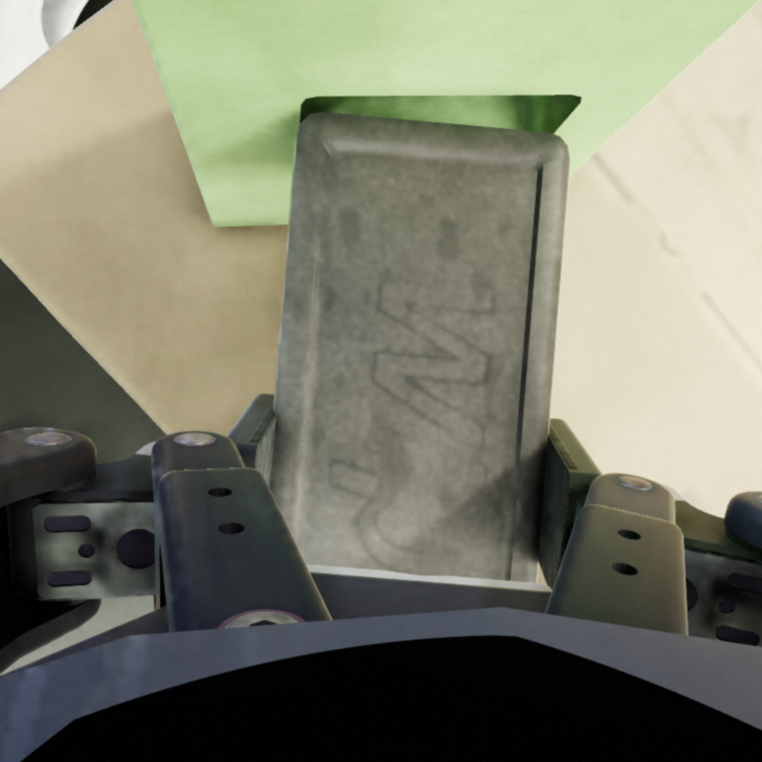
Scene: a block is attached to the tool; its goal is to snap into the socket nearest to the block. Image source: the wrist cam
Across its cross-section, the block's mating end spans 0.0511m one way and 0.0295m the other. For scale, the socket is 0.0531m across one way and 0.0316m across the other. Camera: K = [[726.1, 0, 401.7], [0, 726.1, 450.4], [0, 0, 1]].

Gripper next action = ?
Swing the block's tail end 9° right and 2° away from the camera, pivoting on its leading end. Roll it 7° clockwise, as seen from its tail end. Shift the block 2 mm away from the camera. Then slide it straight in.
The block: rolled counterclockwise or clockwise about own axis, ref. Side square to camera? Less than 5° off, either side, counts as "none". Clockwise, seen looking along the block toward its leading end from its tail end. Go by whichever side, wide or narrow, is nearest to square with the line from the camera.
none
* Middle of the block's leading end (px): [431, 148]
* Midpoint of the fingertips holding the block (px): [406, 449]
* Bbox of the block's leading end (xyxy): [305, 104, 567, 184]
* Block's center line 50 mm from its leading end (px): [411, 398]
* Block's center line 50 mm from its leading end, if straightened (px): [450, 398]
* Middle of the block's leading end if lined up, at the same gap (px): [433, 152]
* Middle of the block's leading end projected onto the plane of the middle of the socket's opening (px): [430, 128]
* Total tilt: 9°
